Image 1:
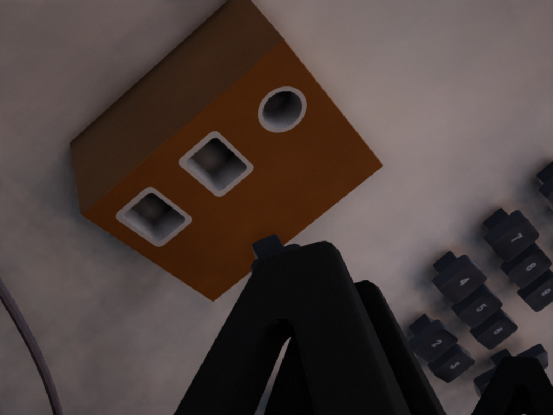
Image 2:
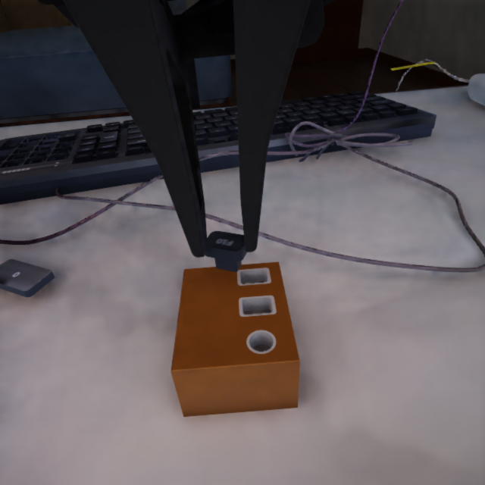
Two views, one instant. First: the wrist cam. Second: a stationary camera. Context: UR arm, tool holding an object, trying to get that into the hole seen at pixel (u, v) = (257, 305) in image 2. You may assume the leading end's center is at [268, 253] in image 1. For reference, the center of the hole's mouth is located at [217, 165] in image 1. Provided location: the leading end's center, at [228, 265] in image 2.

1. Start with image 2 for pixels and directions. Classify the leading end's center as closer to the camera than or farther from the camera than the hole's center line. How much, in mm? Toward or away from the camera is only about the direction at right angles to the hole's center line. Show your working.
Image 2: leading end at [228, 265], hole at [257, 305]
Image 1: leading end at [268, 253], hole at [217, 165]
Let g be the gap along the axis, d the offset away from image 2's camera, and s the offset to the right in image 2
s ≈ -9.6 mm
In image 2 it looks 15.1 mm out along the axis: 0.7 g + 0.71 d + 0.03 s = 15.1
In image 1 it looks 1.7 mm across the axis (right is positive): -0.95 d - 0.32 s = 1.7
Solving: g = 20.5 mm, d = 1.4 mm
Final answer: 1.4 mm farther
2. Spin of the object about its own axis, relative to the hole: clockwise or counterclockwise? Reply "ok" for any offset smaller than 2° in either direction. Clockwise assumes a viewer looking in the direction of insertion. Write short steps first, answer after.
Across its leading end, its midline runs from [218, 263] to [239, 267]
Matched to the hole, that would run from [217, 266] to [240, 264]
So it's rolled about 24° clockwise
Final answer: clockwise
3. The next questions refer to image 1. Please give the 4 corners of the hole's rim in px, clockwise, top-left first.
[183, 162], [215, 135], [248, 167], [218, 192]
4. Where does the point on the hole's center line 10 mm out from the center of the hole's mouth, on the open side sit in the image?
[230, 192]
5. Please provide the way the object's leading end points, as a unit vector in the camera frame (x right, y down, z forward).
[-0.36, -0.59, 0.73]
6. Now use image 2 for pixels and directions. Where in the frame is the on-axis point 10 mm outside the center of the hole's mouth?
[256, 287]
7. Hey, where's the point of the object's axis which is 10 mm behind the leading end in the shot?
[226, 244]
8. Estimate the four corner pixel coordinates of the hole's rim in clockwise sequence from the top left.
[241, 299], [270, 297], [273, 312], [243, 314]
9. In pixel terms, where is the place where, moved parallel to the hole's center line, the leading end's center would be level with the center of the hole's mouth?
[233, 305]
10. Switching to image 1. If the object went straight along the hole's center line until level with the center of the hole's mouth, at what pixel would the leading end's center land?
[239, 193]
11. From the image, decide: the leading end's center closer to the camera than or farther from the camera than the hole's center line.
farther
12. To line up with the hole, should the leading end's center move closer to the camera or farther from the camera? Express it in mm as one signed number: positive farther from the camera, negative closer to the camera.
-9.6
